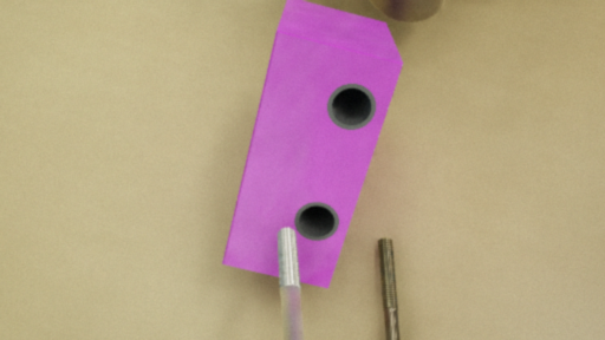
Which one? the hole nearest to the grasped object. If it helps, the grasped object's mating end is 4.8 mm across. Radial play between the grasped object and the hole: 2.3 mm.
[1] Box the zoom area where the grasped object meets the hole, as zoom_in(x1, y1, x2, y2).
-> zoom_in(180, 160, 360, 340)
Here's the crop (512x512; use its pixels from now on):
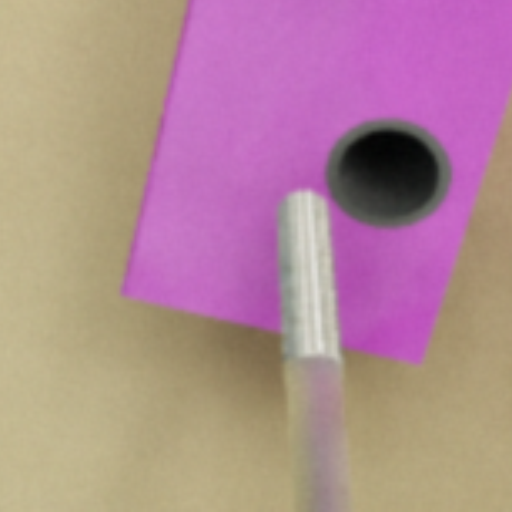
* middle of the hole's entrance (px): (388, 174)
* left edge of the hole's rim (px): (337, 170)
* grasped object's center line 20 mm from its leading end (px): (311, 343)
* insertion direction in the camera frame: [0.04, -0.43, 0.90]
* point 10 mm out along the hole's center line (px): (386, 233)
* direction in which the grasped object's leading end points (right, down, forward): [-0.06, -0.44, 0.90]
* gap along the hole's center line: 2.7 mm
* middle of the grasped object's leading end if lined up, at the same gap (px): (387, 189)
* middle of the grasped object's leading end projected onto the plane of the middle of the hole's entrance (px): (304, 193)
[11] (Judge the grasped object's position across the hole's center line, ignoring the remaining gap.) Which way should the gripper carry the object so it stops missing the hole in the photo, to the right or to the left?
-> It should carry it to the right.
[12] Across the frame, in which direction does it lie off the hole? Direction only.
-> left
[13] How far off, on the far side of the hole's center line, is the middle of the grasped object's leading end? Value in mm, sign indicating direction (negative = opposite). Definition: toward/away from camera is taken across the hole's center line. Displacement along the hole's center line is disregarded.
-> 2.7
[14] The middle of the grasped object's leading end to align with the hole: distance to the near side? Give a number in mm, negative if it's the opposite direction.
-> 2.7
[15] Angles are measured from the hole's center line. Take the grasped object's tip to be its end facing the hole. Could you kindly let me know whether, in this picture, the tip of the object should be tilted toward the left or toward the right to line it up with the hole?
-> The tip should be tilted toward the right.
